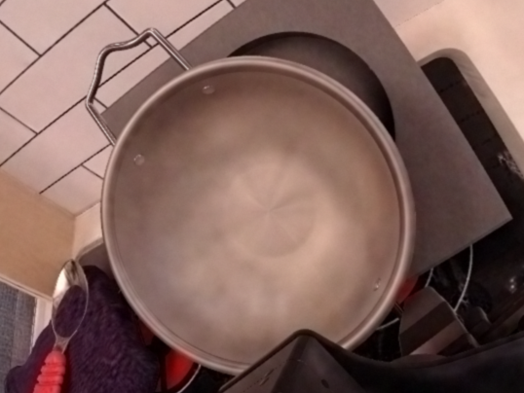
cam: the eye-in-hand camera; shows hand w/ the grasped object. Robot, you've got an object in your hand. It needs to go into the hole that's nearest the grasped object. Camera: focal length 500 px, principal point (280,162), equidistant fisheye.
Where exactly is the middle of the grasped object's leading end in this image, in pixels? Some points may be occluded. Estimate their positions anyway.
(268,210)
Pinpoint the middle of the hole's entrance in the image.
(288,135)
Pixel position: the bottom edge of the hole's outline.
(288,239)
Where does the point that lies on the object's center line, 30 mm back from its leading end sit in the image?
(243,224)
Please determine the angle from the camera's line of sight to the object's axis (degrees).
16 deg
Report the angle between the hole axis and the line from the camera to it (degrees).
13 deg
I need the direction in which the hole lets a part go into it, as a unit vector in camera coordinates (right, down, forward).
[0.25, -0.06, 0.97]
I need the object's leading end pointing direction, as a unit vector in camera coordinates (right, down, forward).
[0.22, -0.05, 0.97]
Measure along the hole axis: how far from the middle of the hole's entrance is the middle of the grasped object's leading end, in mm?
Unclear from nearly end-on: about 4 to 24 mm. A look from the side would settle it.
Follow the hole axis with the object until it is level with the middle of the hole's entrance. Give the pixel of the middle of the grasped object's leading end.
(276,206)
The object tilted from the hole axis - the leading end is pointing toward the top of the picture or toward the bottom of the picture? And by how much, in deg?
down, 1 deg
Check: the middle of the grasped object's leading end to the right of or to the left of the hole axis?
left
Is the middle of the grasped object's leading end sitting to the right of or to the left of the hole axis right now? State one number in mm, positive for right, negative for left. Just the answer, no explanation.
-4.7
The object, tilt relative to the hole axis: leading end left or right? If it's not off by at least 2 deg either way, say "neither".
neither
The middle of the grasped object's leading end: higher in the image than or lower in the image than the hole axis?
lower
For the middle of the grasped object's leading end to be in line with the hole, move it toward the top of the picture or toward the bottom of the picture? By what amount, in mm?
up, 26.3 mm
